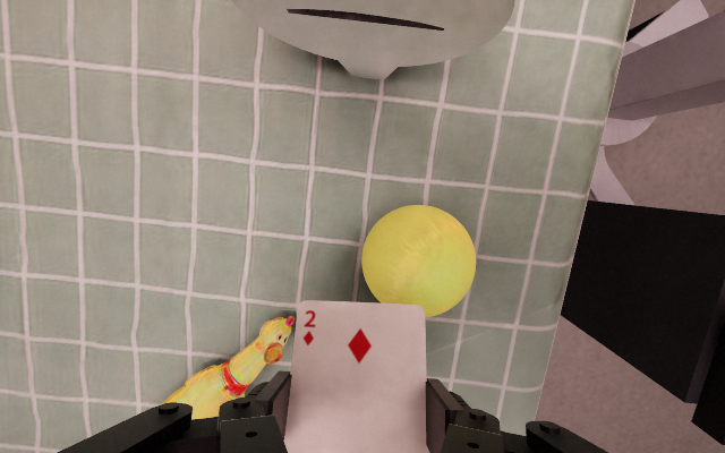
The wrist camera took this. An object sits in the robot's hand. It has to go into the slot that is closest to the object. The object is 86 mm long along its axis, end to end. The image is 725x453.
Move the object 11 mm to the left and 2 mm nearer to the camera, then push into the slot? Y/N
No. Tilt the object's tail end 3 deg to the left and 29 deg further from the camera, pivoting on its leading end. Then make that move, and guide it straight in.
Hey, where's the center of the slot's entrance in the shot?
(365, 18)
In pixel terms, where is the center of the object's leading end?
(361, 302)
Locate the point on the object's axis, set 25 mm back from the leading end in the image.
(359, 363)
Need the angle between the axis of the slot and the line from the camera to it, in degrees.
65 deg
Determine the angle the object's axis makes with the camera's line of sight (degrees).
84 deg
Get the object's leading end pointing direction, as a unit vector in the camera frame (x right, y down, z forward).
[0.04, -0.94, 0.34]
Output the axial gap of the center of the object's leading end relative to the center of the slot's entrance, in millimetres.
114 mm
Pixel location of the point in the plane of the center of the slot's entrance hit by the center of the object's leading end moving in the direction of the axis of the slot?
(394, 23)
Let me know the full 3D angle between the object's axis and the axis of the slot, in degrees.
29 deg
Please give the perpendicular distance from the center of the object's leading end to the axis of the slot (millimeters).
11 mm
